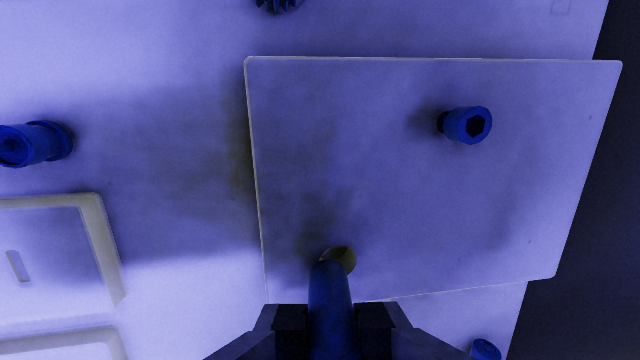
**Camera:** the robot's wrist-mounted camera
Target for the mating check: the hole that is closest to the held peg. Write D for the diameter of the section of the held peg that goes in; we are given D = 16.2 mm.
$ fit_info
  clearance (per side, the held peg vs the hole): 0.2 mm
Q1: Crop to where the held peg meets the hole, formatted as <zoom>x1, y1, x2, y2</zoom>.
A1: <zoom>230, 160, 430, 360</zoom>
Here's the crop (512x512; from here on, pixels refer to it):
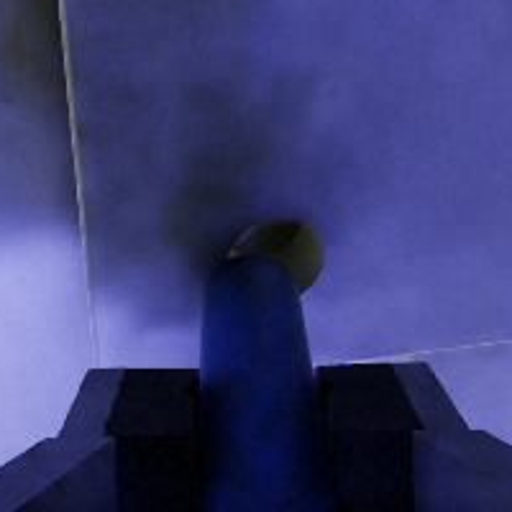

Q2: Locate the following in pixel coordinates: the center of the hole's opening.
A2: [276, 262]

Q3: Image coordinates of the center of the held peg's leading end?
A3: [251, 293]

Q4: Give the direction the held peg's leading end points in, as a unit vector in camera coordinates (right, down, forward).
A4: [0.00, -0.29, 0.96]

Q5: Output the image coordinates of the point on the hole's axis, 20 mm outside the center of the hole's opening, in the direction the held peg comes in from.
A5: [306, 349]

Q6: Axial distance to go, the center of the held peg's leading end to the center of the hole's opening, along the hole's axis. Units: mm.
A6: 2.3 mm

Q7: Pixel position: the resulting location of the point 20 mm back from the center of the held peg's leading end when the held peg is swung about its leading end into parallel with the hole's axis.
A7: [276, 388]

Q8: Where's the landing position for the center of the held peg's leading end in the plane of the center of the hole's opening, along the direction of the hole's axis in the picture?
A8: [248, 284]

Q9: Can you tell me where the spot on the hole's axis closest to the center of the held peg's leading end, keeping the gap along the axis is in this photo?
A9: [279, 270]

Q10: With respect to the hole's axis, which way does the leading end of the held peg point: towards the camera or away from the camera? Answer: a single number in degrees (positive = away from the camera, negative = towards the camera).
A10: 3

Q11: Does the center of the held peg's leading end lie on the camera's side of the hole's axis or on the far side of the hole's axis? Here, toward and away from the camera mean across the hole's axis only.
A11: Far side

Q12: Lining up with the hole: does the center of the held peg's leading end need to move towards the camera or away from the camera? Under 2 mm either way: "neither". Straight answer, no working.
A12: Towards
